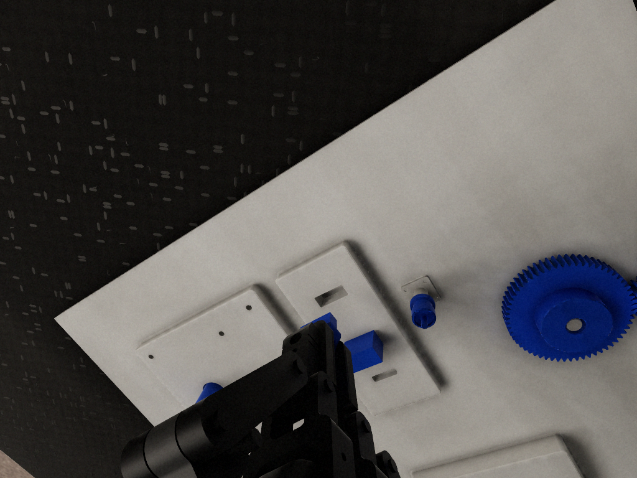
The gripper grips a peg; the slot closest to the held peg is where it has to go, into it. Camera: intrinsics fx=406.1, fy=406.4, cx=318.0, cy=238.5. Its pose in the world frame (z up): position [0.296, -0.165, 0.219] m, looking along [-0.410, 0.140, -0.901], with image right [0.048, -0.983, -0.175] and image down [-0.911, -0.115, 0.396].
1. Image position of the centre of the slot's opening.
(331, 296)

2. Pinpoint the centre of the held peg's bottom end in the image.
(318, 323)

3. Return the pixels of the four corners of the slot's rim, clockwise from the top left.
(314, 298), (341, 285), (348, 295), (321, 307)

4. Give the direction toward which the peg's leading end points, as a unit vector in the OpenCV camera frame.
[0.03, -0.46, 0.89]

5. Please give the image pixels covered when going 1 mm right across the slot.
1.7

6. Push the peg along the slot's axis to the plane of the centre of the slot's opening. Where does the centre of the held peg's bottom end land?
(328, 289)

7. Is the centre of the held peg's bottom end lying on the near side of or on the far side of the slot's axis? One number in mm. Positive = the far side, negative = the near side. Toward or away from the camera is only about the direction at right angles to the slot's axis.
-4.3

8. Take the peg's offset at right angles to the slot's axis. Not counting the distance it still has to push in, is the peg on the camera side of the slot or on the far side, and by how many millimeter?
On the camera side, 4.3 mm.

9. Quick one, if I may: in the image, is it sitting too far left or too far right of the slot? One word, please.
left

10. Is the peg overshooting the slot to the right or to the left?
left

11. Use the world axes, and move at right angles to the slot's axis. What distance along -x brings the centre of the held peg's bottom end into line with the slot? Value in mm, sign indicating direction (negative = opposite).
4.7

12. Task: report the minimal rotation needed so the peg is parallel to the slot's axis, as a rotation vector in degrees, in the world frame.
[-8, 3, 0]

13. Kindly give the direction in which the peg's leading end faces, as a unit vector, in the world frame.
[0.06, 0.15, -0.99]

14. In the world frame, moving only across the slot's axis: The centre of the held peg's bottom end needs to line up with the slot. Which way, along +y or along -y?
-y

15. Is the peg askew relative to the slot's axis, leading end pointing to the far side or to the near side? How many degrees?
2° to the near side
